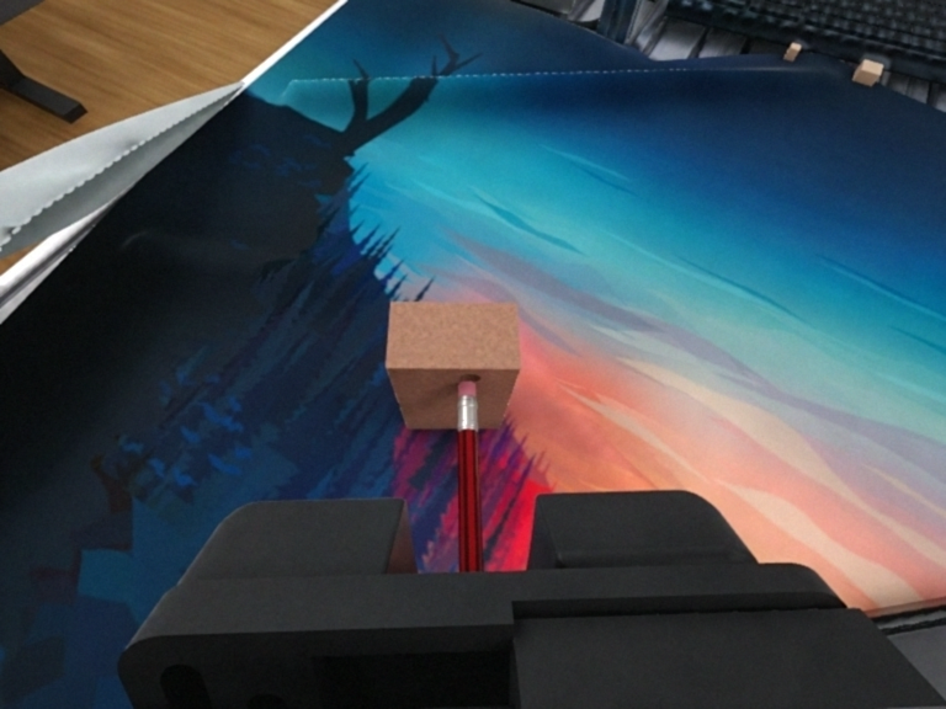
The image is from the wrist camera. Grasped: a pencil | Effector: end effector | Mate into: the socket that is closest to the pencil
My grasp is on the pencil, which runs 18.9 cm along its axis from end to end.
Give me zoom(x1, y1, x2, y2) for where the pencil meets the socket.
zoom(390, 340, 520, 470)
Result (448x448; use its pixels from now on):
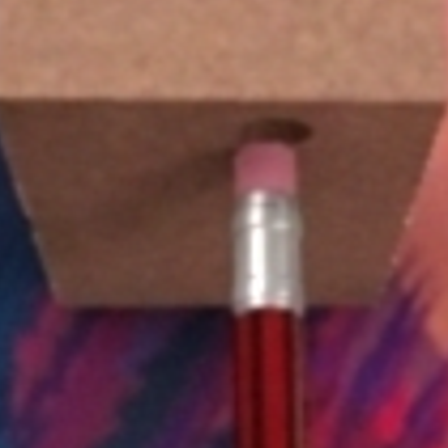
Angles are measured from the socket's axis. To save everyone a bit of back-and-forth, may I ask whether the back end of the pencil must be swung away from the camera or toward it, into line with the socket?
Away
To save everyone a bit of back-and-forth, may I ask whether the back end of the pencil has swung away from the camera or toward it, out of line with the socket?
Toward
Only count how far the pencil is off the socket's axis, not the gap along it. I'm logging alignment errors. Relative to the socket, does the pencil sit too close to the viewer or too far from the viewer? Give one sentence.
It sits too far from the viewer.
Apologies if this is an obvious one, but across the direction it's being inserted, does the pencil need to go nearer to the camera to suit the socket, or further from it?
nearer
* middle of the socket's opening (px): [275, 132]
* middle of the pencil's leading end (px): [265, 152]
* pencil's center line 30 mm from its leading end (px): [270, 383]
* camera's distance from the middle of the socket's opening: 18.5 cm
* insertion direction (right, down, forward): [-0.01, -0.91, 0.42]
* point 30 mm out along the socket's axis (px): [278, 377]
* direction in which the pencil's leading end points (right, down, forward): [-0.03, -0.85, 0.53]
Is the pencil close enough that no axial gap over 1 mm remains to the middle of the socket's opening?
yes
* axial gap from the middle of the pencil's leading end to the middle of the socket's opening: 1 mm
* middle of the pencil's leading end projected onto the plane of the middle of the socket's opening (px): [265, 147]
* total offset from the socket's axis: 5 mm
